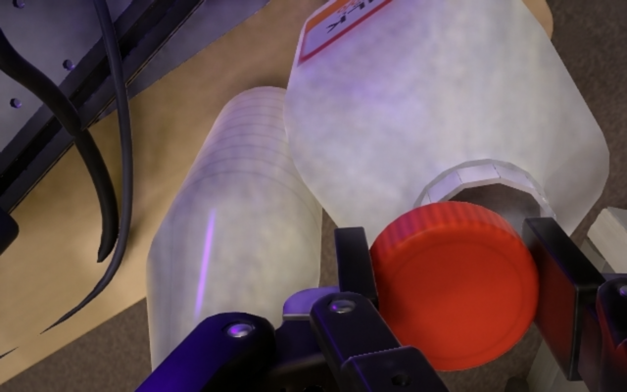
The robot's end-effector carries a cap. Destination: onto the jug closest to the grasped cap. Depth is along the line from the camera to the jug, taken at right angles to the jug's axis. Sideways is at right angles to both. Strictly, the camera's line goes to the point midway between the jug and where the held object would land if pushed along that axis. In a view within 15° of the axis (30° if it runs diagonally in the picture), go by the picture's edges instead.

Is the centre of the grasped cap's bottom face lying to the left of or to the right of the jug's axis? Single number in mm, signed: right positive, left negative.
-12.4
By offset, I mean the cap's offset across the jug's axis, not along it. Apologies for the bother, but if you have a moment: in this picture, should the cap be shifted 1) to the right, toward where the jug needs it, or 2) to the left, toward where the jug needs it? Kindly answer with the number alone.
1
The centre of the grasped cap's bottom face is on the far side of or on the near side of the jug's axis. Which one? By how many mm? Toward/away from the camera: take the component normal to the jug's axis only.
1.7 mm to the far side
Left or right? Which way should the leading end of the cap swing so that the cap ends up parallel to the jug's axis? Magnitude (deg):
1.5 degrees right
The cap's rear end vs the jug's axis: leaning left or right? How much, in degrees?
1.5 degrees right
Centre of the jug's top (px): (487, 242)
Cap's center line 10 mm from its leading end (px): (451, 295)
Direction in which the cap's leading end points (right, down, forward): [0.00, -0.40, 0.92]
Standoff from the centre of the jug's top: 4.5 mm
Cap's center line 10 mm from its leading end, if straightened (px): (450, 295)
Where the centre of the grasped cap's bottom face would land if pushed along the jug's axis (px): (441, 264)
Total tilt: 1.6 degrees
